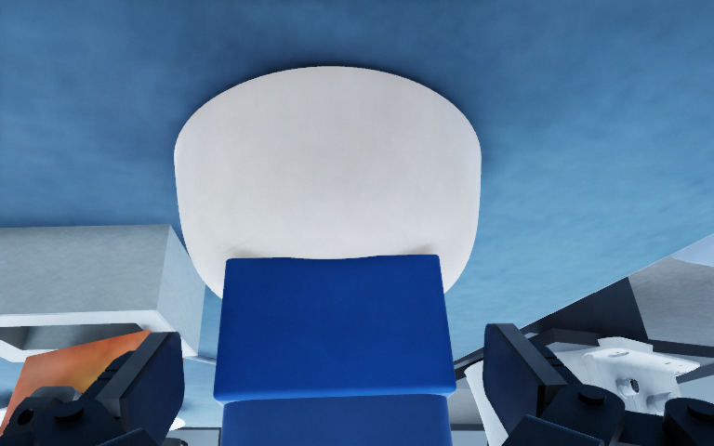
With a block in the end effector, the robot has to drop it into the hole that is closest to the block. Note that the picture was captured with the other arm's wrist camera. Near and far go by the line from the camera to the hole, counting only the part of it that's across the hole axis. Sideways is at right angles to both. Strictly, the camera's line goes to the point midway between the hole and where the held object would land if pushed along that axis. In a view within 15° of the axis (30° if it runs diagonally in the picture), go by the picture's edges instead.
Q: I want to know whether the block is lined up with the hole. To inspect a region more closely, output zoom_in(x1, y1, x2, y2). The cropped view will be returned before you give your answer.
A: zoom_in(0, 56, 390, 446)
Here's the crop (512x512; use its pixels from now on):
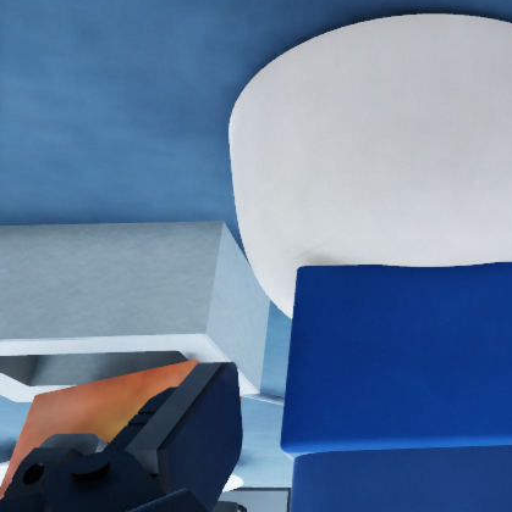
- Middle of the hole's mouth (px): (98, 369)
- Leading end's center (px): (141, 396)
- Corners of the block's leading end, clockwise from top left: (33, 395), (197, 359), (242, 398), (92, 430)
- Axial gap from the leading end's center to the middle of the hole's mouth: 8.1 mm
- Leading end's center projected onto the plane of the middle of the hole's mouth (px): (145, 374)
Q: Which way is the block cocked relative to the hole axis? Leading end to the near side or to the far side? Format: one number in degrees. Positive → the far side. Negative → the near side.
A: 12
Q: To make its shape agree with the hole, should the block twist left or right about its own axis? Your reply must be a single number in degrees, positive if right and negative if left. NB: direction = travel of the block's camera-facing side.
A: 15
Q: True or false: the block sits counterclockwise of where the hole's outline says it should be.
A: True.
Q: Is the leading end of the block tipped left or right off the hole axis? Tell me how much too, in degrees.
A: Right, 3°
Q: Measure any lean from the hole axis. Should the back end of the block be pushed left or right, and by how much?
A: Right, 3°
